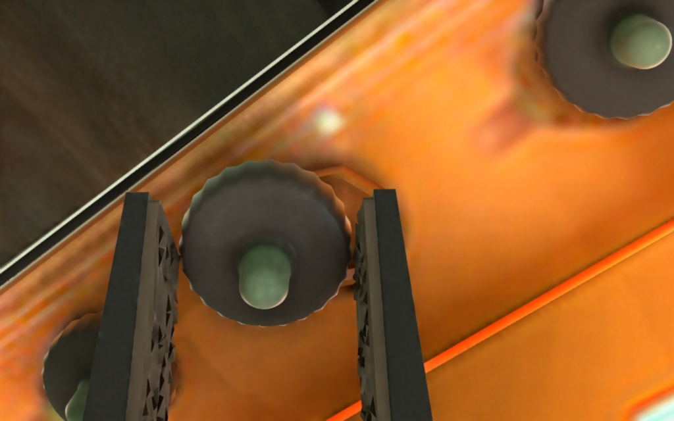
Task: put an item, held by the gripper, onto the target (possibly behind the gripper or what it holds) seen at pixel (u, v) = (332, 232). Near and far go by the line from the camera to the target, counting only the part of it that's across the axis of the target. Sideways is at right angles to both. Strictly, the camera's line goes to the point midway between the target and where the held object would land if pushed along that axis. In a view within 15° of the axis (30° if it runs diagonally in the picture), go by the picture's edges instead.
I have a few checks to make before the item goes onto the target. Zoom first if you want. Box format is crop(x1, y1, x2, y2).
crop(150, 0, 520, 370)
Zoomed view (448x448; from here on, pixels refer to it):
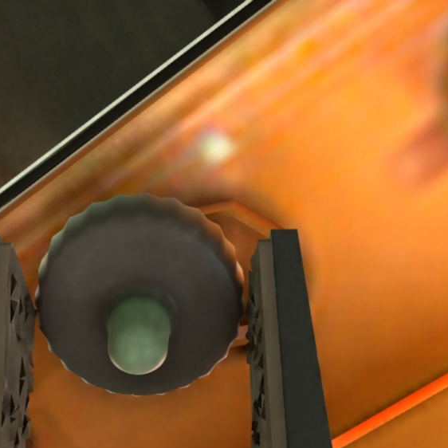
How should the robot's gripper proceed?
Swing the item's tail end 10° left, pivoting on its leading end. Move the item 13 mm right and 1 mm farther from the camera. Then push it straight on.
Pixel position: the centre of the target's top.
(221, 282)
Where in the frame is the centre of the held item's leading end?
(142, 286)
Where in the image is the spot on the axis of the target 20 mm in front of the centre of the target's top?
(209, 322)
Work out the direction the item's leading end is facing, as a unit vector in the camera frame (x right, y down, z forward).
[-0.06, -0.41, 0.91]
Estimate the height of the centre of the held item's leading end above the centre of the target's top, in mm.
19 mm
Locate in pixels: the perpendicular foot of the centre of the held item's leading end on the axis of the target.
(209, 320)
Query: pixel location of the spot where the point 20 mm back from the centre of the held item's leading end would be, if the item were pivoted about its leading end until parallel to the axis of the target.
(117, 332)
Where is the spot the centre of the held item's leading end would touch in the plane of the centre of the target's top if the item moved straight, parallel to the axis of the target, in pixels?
(160, 251)
